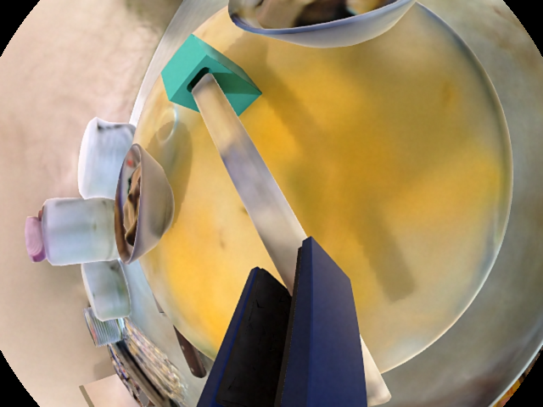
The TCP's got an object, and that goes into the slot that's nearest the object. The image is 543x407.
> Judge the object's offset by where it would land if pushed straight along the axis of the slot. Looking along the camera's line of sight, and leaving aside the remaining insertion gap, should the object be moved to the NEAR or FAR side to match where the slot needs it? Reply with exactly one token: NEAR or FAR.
NEAR
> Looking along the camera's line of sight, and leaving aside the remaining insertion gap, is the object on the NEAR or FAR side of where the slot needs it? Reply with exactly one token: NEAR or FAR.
FAR
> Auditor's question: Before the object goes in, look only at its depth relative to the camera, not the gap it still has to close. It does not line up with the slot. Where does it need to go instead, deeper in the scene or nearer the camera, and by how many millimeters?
Nearer the camera, 2.6 mm
